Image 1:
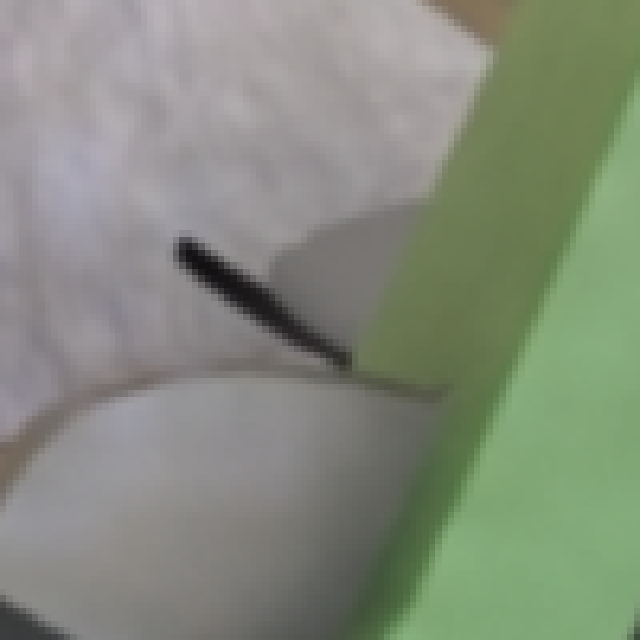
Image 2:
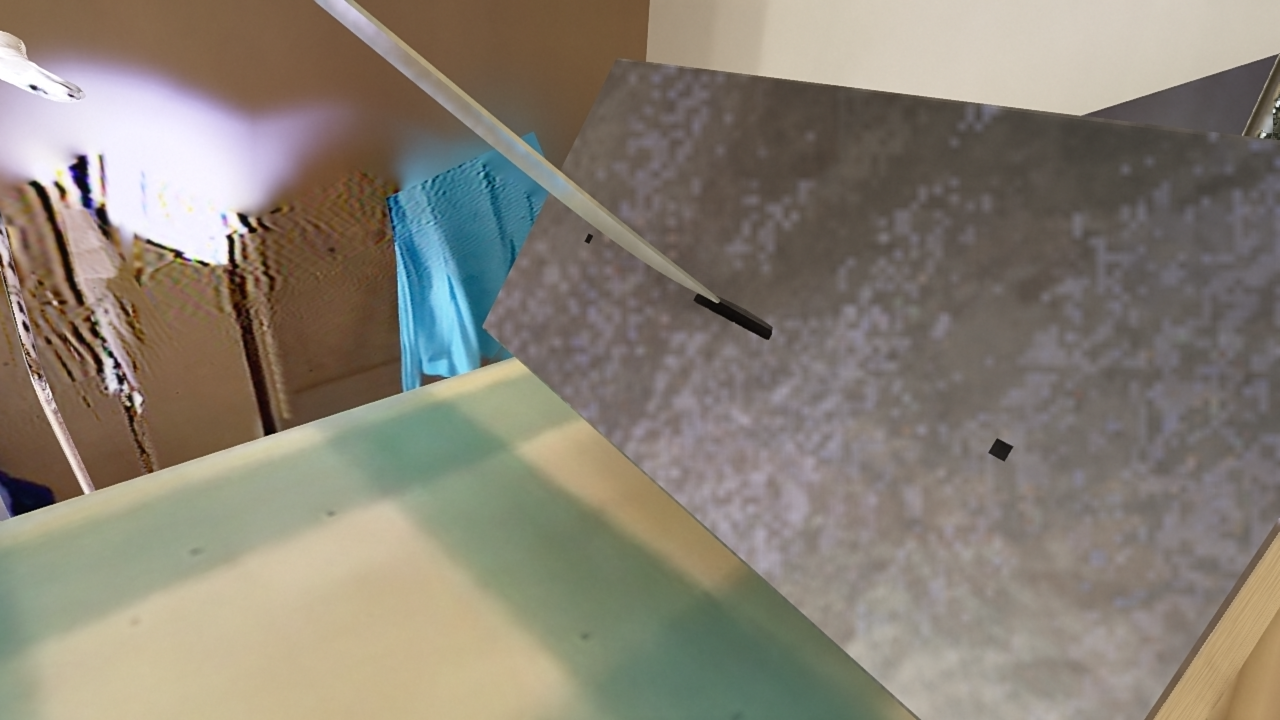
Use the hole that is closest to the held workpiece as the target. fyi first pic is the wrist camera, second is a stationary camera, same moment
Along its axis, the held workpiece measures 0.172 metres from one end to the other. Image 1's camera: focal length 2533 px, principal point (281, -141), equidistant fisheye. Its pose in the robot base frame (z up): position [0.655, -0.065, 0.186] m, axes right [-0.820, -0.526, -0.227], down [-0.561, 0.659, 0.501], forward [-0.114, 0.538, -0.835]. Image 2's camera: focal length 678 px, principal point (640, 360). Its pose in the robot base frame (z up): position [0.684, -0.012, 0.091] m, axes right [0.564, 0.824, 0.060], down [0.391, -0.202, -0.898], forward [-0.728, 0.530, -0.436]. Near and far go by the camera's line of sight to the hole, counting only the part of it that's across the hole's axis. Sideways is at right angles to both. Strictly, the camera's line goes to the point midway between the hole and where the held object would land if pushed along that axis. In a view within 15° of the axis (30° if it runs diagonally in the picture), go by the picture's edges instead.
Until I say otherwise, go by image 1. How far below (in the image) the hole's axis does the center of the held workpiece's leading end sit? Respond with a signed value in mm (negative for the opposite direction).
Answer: +3
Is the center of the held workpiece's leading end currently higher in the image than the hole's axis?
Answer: no
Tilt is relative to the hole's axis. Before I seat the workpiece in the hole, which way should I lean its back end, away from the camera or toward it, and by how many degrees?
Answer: Away from the camera, by 5 degrees.
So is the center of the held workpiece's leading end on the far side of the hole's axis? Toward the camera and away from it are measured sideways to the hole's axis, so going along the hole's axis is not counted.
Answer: yes
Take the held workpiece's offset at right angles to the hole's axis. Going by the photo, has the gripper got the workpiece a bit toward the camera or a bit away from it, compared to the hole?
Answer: A bit away from the camera, 2 mm.
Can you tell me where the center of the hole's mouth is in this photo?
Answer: (271, 311)
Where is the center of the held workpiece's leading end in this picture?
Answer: (327, 336)
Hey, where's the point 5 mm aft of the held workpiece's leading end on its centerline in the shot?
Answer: (347, 327)
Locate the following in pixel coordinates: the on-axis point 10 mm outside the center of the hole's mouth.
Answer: (321, 288)
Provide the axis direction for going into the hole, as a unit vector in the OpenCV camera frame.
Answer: [-0.34, 0.32, 0.89]
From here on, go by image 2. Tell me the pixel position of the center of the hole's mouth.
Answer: (732, 312)
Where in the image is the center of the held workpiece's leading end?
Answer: (704, 294)
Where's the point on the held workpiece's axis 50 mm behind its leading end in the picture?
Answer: (407, 87)
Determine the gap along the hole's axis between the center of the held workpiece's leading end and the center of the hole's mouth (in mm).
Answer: 3 mm
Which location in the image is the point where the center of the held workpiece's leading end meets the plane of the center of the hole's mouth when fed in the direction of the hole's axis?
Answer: (717, 302)
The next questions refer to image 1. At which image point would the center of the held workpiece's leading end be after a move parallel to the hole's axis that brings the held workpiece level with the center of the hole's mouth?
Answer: (311, 342)
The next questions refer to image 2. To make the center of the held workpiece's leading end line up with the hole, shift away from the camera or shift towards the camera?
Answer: towards
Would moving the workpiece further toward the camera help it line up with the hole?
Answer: Yes
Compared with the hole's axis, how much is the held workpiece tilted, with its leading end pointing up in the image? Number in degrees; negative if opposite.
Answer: -4
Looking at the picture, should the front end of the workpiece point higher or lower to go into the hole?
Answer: higher
